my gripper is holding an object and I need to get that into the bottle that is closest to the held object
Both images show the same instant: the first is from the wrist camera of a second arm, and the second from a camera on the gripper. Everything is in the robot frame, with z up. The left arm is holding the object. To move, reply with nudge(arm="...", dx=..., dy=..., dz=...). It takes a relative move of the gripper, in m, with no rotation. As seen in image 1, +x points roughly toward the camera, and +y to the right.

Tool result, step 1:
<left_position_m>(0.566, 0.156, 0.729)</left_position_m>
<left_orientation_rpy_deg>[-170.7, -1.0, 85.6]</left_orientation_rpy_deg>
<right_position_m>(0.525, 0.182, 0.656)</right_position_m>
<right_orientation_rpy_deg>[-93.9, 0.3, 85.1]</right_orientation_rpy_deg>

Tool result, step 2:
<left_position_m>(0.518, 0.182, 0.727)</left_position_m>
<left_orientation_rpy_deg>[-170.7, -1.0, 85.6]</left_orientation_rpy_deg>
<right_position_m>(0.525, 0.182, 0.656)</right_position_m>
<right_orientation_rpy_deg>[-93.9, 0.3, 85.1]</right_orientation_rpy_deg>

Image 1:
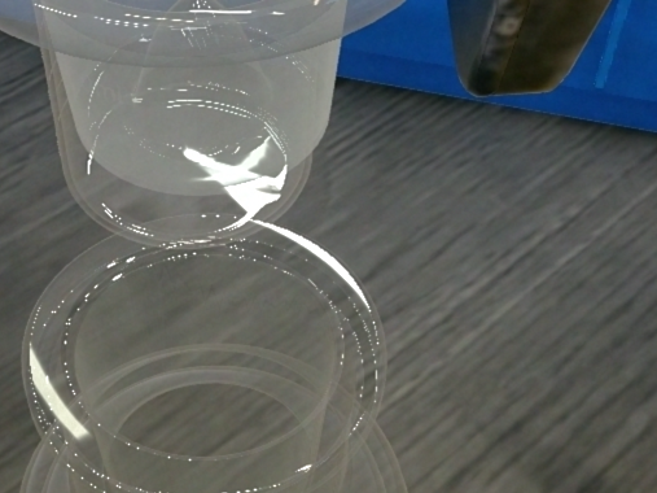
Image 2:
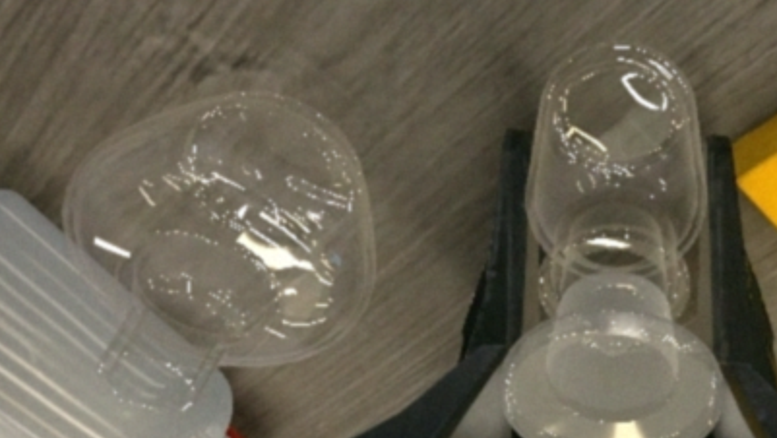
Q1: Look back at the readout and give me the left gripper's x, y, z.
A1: (0.518, 0.182, 0.727)
